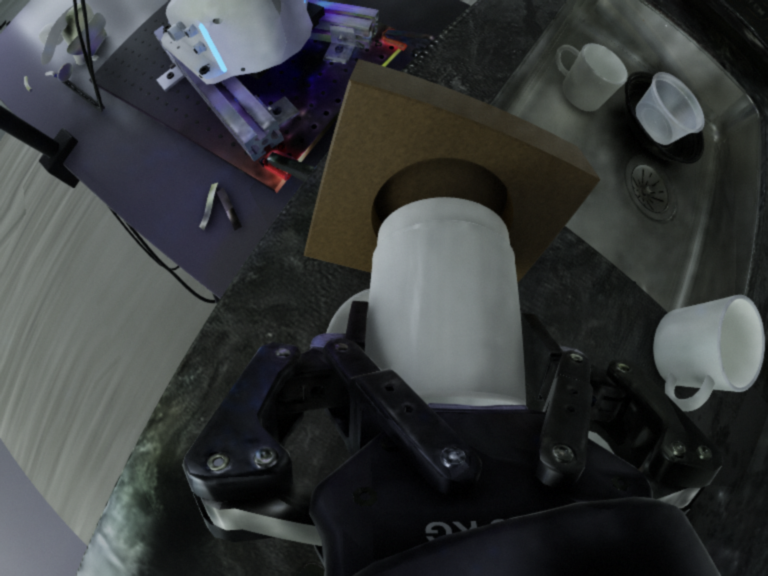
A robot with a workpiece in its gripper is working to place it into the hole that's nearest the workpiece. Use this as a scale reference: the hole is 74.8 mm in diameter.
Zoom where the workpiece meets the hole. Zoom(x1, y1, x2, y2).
zoom(260, 30, 620, 390)
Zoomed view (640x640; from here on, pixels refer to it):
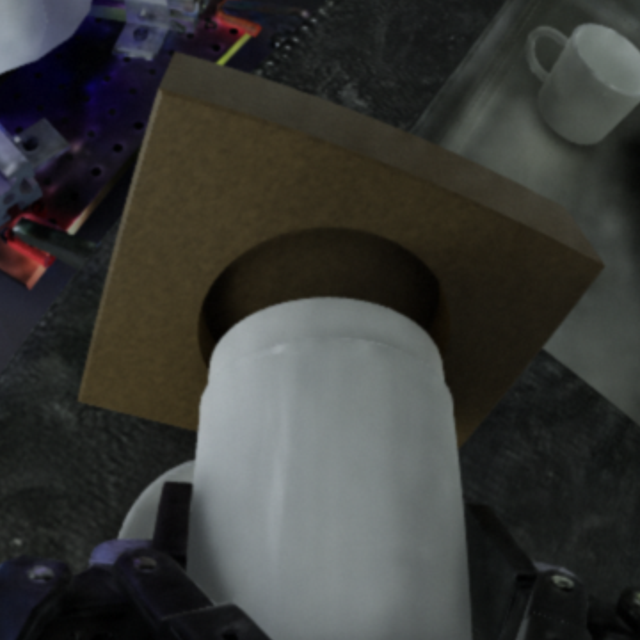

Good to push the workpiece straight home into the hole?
Not yet. Tilt the workpiece's tail end 4° to the right and 12° nearer to the camera, pivoting on its leading end. Shift the workpiece 4.1 mm nearer to the camera. Then slide it straight in.

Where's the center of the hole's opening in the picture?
(325, 338)

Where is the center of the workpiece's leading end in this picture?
(326, 371)

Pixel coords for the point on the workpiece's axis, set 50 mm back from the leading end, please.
(326, 535)

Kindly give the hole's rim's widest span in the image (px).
253 px

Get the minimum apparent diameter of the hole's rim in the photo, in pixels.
198 px

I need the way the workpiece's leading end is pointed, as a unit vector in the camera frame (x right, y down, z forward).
[0.07, -0.88, 0.47]

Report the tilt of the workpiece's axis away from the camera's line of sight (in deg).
54°

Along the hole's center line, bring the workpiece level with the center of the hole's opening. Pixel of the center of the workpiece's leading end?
(323, 349)

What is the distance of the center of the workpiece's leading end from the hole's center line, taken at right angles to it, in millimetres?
4.1 mm
